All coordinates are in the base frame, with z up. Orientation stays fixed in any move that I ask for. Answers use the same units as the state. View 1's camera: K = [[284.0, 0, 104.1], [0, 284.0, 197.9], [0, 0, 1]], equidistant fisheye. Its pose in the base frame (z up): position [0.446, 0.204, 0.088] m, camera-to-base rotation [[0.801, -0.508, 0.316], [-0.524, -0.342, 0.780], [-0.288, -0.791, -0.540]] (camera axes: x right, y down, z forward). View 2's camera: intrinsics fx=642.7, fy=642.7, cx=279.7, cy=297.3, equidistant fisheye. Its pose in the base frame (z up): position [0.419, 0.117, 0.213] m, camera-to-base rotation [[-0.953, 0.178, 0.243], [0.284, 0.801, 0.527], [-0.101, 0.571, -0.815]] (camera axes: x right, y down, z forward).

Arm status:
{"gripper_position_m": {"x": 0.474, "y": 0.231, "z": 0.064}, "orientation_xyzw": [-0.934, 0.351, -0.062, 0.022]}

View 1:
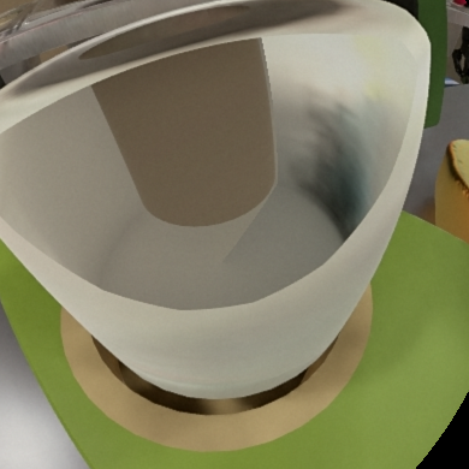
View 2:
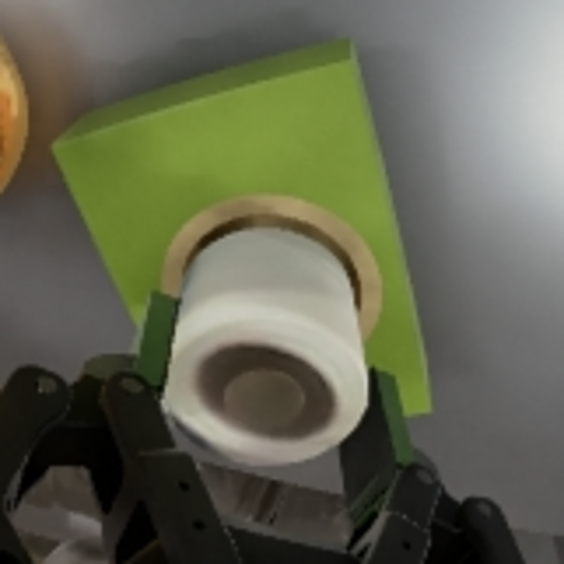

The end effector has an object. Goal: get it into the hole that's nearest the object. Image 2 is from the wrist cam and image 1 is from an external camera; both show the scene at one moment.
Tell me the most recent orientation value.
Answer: [-0.934, 0.351, -0.062, 0.022]
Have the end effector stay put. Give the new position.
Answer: {"x": 0.474, "y": 0.231, "z": 0.064}
